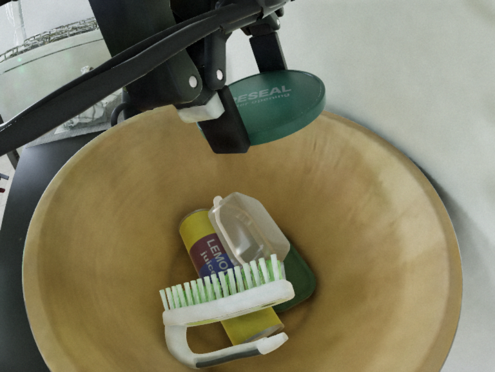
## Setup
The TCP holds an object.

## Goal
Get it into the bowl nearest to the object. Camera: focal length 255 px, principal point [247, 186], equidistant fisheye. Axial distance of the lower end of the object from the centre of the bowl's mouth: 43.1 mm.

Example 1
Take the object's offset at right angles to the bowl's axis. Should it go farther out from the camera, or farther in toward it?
Farther in toward the camera, 37.3 mm.
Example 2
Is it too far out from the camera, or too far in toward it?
Too far out from the camera, 37.3 mm.
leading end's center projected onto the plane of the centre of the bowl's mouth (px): [255, 157]
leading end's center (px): [261, 105]
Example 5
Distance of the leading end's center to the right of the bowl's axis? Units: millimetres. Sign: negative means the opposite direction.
0.4
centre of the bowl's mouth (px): [252, 191]
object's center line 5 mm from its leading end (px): [258, 99]
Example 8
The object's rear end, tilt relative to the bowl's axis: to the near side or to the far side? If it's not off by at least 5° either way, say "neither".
neither
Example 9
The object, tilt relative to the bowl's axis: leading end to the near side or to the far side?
far side
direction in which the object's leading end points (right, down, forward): [0.29, 0.67, 0.68]
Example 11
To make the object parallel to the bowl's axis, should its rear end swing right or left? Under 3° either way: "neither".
right
